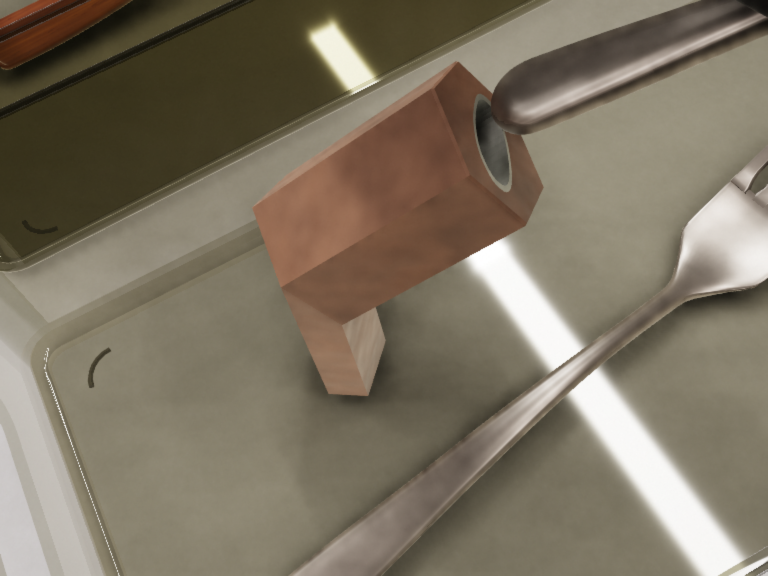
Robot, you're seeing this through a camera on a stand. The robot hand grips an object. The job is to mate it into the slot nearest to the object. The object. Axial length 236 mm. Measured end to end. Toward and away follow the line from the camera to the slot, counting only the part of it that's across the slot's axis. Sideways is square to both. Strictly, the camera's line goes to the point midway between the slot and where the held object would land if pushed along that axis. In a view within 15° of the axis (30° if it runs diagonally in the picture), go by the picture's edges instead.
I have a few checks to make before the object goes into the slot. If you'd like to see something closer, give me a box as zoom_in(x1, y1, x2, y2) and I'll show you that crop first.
zoom_in(338, 0, 768, 430)
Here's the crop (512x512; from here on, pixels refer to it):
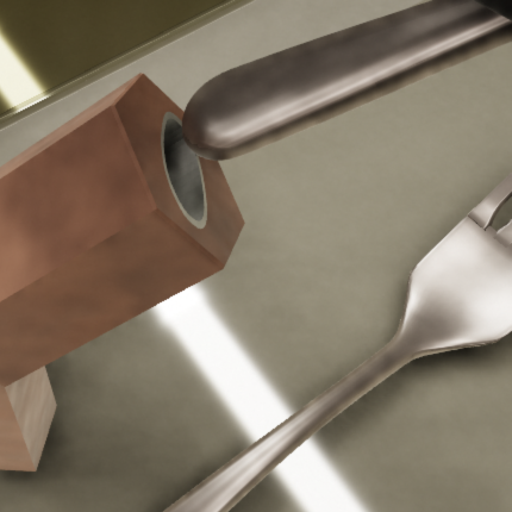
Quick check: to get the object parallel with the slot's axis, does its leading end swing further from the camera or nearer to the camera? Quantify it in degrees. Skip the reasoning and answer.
further, 5 degrees
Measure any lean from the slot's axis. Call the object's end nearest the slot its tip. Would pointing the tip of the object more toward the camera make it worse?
Yes
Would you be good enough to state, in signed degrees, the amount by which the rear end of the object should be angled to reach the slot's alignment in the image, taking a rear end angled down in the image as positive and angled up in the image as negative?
-10°
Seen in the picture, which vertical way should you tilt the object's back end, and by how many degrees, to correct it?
Up, 10°
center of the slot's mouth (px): (183, 167)
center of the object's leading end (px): (182, 133)
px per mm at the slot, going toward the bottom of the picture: 6.2
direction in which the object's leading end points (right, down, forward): [-0.86, 0.29, 0.42]
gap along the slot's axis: 3 mm
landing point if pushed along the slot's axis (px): (169, 141)
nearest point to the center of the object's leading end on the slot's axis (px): (196, 159)
